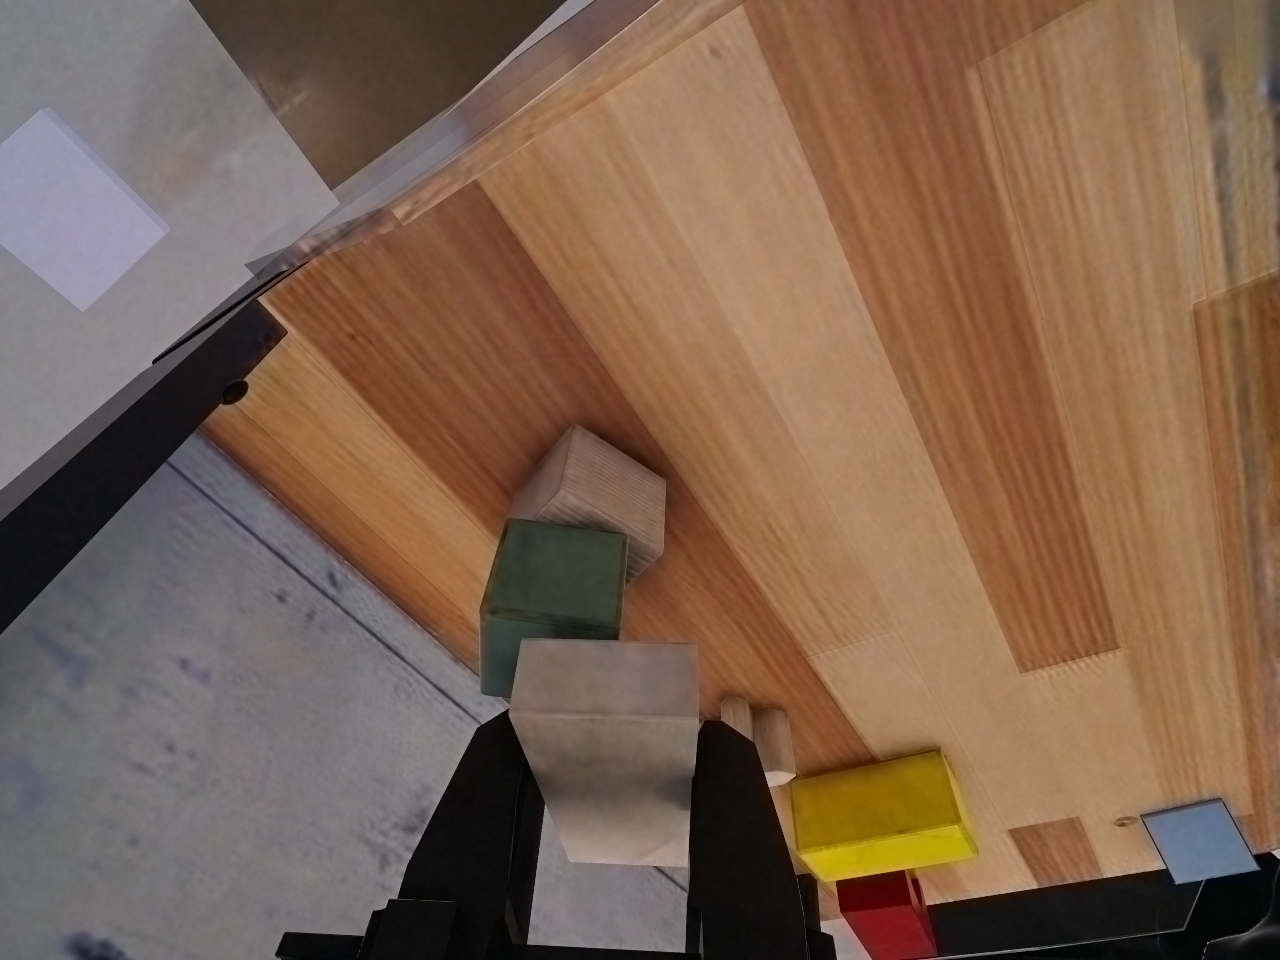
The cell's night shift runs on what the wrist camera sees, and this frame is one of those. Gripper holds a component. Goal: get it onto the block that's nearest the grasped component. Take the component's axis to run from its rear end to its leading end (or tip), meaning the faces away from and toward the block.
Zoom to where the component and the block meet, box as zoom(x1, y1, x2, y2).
zoom(370, 450, 880, 960)
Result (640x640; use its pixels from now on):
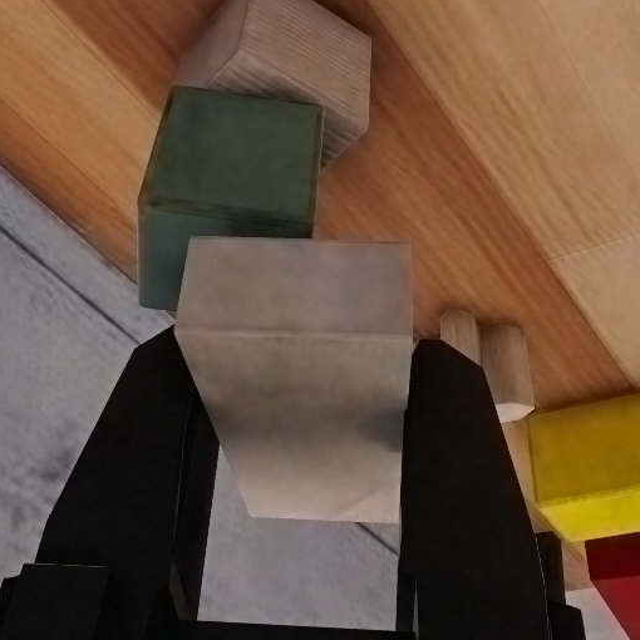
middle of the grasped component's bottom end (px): (316, 365)
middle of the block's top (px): (220, 270)
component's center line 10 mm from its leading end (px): (312, 426)
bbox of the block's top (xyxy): [132, 201, 316, 331]
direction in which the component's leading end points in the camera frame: [0.05, -0.75, 0.66]
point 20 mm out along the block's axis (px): (200, 379)
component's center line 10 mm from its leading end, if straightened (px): (312, 421)
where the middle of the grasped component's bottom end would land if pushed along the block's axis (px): (320, 321)
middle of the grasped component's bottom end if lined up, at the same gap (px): (212, 314)

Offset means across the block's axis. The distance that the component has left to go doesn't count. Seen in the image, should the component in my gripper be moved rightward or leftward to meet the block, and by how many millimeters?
Leftward, 18.3 mm

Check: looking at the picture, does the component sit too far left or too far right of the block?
Too far right

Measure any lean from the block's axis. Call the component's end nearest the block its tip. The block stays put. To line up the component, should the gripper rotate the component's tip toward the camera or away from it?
Rotate the tip 10° away from the camera.

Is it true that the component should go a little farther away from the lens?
No

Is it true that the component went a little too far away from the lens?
Yes

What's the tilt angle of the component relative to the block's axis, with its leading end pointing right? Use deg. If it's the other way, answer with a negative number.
-1

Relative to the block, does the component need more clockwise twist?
Yes.

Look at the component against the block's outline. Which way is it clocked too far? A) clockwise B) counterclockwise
B
